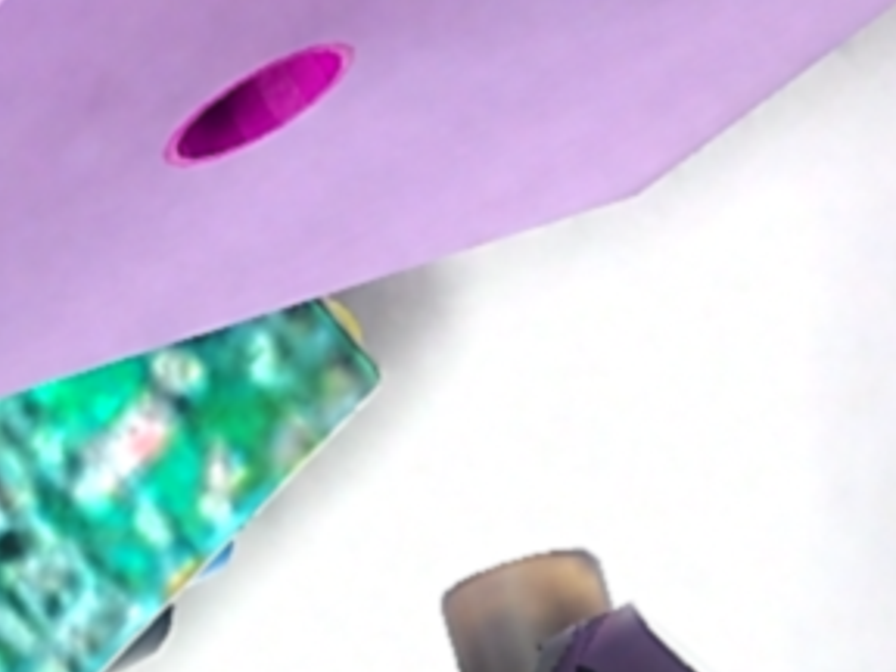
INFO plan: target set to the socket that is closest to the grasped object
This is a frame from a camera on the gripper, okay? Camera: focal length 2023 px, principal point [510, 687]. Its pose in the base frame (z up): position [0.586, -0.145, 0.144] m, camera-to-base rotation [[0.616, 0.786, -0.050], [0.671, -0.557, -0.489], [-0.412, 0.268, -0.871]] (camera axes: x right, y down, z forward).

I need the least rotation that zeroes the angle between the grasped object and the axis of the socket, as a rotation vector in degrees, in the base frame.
[3, 16, 6]

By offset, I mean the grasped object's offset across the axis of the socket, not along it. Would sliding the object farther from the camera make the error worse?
Yes

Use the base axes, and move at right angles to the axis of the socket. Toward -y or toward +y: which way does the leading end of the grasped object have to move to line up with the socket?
+y

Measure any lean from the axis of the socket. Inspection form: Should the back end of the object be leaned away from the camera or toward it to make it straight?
The back end should be leaned 12° away from the camera.

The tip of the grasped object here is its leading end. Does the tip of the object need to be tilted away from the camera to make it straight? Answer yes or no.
no

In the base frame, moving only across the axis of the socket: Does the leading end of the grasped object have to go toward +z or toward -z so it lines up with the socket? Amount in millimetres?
1.8 mm +z

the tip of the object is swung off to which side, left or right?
right

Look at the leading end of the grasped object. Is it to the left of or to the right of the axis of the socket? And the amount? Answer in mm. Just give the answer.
0.5 mm left

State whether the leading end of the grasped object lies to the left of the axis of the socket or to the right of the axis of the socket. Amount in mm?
0.5 mm left

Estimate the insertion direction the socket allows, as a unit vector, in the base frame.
[-0.99, 0.16, 0.00]
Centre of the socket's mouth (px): [259, 106]
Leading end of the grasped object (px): [517, 576]
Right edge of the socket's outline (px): [342, 57]
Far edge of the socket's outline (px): [272, 128]
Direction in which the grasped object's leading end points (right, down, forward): [-0.28, -0.95, 0.16]
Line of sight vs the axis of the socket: 74°
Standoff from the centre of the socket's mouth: 20.6 mm
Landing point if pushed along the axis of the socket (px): [256, 126]
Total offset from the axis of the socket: 2.3 mm
